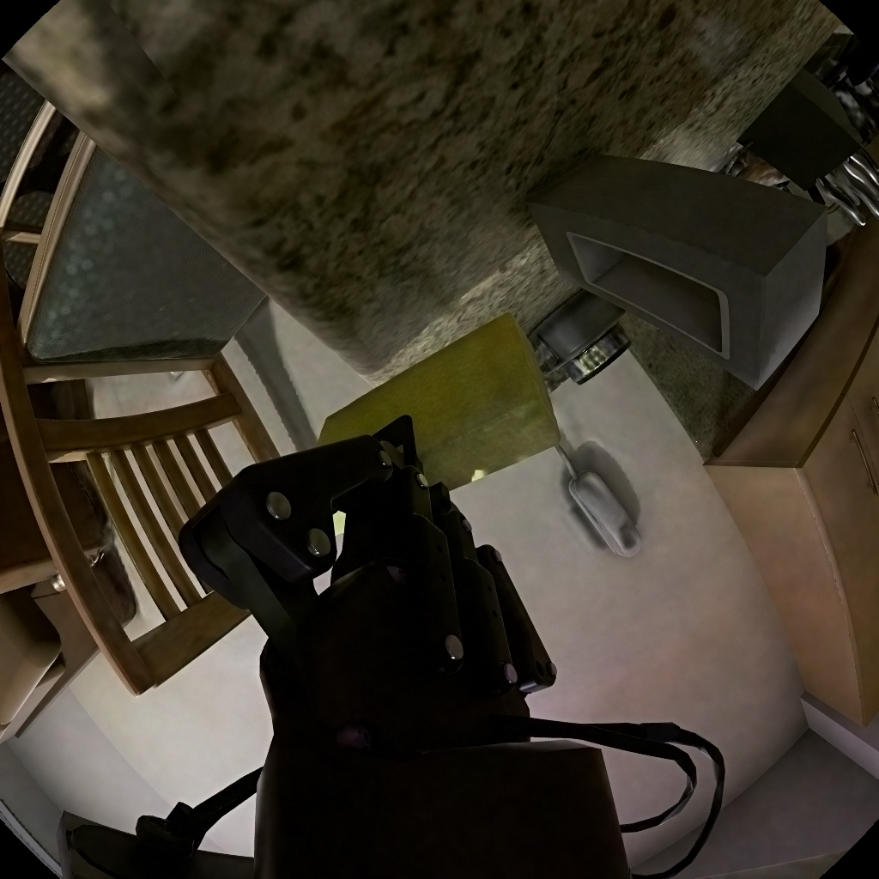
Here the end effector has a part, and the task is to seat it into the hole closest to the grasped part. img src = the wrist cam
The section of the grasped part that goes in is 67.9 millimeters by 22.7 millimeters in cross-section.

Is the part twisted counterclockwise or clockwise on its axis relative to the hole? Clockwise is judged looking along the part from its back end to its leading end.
Counterclockwise
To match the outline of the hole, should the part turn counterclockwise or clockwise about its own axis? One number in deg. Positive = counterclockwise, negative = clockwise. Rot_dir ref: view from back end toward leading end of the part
-9
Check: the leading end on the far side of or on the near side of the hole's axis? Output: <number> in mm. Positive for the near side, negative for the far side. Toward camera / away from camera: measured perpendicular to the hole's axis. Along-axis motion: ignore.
-24
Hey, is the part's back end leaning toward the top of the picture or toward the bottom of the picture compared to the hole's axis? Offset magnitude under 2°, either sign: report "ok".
Up
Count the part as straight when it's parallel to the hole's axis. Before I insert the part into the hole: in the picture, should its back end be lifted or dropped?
Dropped
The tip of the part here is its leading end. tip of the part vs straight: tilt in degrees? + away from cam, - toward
-19°
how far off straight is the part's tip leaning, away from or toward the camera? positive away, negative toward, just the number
-19°
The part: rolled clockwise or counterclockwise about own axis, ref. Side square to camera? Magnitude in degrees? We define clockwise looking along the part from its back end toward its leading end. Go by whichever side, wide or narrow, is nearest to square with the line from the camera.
34° clockwise
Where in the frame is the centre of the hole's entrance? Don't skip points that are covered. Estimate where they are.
(642, 284)
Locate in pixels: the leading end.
(535, 365)
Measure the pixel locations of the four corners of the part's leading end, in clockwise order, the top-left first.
(511, 308), (533, 344), (564, 441), (538, 398)
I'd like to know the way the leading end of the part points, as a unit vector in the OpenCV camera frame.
[0.83, -0.40, -0.40]
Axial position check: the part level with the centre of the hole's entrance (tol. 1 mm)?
No
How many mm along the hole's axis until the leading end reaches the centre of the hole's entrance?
47 mm
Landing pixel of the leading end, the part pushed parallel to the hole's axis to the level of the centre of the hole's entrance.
(617, 299)
